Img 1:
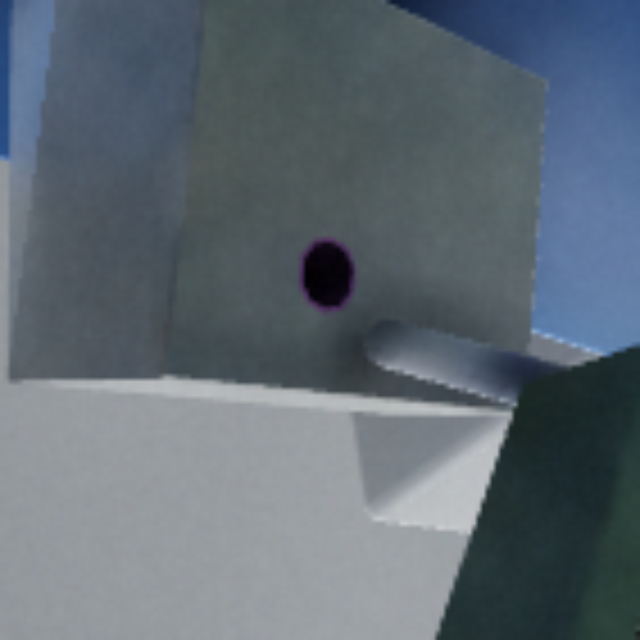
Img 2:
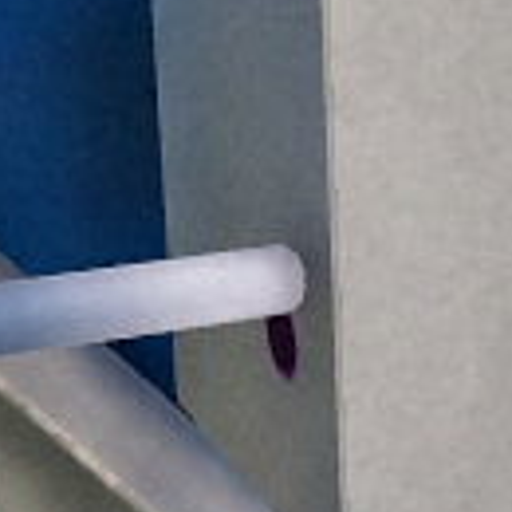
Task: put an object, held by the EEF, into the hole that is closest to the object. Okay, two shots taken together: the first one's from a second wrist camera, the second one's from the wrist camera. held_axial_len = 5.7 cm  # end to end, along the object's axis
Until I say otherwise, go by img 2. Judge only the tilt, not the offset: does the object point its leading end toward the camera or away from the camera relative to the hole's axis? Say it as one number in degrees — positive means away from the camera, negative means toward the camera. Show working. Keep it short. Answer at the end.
If it were straight, the object would be seen about 72° from end-on
It's seen about 61° from end-on
Its rear end leans 72 - 61 = 11° toward the camera, so its leading end points away from the camera
Answer: 11
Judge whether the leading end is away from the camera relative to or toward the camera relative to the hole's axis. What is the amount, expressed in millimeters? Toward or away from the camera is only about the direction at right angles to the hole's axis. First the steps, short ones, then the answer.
Img 2: leading end at (293, 277), hole at (280, 335)
Img 1: leading end at (378, 341), hole at (328, 275)
Let g be the gap along the axis, d the offset away from img 2's camera, and s the offset downward in img 2
s ≈ -4.9 mm
In img 2 it looks -1.9 mm out along the axis: 0.96 g + 0.29 d = -1.9
In img 1 it looks 8.9 mm across the axis (down is positive): -0.99 d + 0.12 s = 8.9
Solving: g = 0.9 mm, d = -9.6 mm
Answer: 9.6 mm toward
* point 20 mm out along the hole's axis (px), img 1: (447, 265)
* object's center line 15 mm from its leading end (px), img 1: (469, 361)
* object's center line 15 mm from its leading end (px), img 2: (138, 297)
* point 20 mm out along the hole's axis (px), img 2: (68, 368)
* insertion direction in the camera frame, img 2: [0.97, -0.15, 0.17]
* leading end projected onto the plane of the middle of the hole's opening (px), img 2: (304, 276)
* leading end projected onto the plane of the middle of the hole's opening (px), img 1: (372, 341)
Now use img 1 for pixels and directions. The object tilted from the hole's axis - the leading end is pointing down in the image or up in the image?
up
